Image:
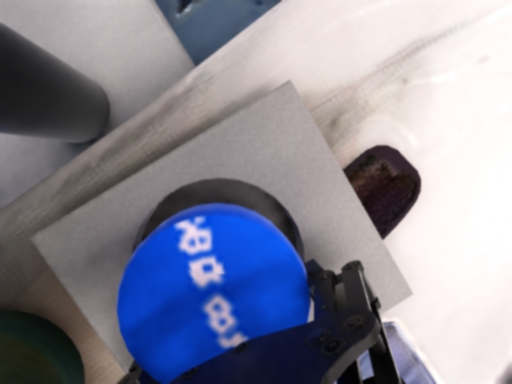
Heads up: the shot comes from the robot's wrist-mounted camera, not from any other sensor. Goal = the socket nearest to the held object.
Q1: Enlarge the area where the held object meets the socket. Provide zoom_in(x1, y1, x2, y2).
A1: zoom_in(30, 74, 340, 384)
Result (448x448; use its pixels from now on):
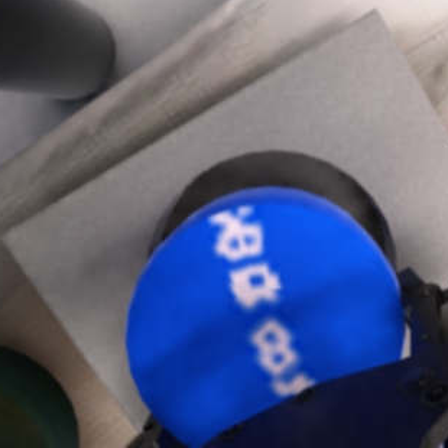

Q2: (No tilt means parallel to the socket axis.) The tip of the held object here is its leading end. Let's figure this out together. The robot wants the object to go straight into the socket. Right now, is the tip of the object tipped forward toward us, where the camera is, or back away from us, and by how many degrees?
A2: Forward toward us, 2 degrees.

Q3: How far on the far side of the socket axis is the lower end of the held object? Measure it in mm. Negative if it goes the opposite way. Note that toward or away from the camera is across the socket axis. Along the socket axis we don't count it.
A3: +8

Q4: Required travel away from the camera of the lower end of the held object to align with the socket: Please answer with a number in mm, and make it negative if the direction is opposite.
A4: -8

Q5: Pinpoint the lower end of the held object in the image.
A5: (270, 303)

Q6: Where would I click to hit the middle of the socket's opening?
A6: (273, 275)

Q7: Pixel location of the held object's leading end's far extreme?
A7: (264, 416)

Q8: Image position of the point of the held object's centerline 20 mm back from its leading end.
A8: (269, 331)

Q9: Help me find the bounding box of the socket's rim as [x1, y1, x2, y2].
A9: [146, 151, 396, 395]

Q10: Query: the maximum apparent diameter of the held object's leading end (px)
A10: 242

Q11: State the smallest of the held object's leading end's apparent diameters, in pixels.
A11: 227

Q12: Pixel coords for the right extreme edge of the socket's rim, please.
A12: (397, 279)

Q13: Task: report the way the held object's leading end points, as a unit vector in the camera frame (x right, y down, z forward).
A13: [-0.08, -0.12, 0.99]

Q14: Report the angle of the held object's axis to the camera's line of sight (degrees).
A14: 21

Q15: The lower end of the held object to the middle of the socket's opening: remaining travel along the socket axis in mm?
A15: 3 mm

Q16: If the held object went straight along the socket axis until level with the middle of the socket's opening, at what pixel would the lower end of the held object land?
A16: (270, 301)

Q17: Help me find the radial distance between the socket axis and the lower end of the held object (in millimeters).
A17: 8
